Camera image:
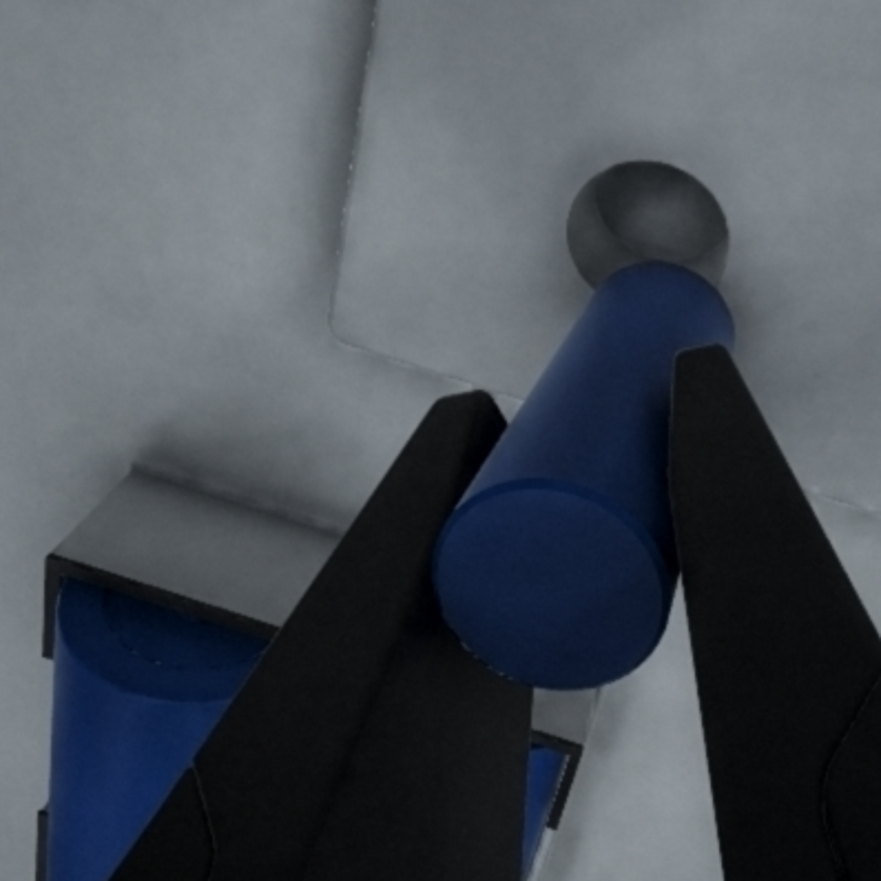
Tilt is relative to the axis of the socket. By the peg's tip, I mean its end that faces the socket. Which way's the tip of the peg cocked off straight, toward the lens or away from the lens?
Away

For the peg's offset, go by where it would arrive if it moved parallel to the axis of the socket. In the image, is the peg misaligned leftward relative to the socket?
No

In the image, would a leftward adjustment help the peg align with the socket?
Yes

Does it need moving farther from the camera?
No.

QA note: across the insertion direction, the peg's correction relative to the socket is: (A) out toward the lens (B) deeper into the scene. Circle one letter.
A
